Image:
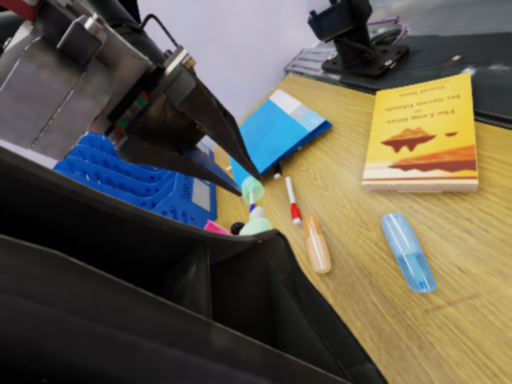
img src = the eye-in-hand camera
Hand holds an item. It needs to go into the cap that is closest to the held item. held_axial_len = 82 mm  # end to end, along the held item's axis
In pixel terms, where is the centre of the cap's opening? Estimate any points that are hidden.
(254, 195)
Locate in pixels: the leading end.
(258, 207)
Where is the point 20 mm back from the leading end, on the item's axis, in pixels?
(256, 219)
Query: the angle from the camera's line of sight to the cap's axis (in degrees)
29.9
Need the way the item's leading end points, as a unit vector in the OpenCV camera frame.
[0.08, -0.41, 0.91]
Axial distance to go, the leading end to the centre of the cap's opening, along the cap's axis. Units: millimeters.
36.1 mm
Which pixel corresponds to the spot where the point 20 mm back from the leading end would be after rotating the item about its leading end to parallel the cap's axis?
(264, 220)
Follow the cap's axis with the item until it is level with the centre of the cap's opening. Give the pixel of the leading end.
(251, 188)
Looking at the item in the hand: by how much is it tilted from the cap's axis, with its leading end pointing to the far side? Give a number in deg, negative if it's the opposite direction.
7.9
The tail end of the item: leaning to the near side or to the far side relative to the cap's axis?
near side
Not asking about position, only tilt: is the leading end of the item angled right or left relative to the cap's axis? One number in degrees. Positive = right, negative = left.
14.0
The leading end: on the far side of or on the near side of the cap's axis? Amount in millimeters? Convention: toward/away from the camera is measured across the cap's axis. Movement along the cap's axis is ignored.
8.9 mm to the near side
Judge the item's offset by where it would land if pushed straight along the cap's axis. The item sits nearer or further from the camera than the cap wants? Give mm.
Nearer, 8.9 mm.
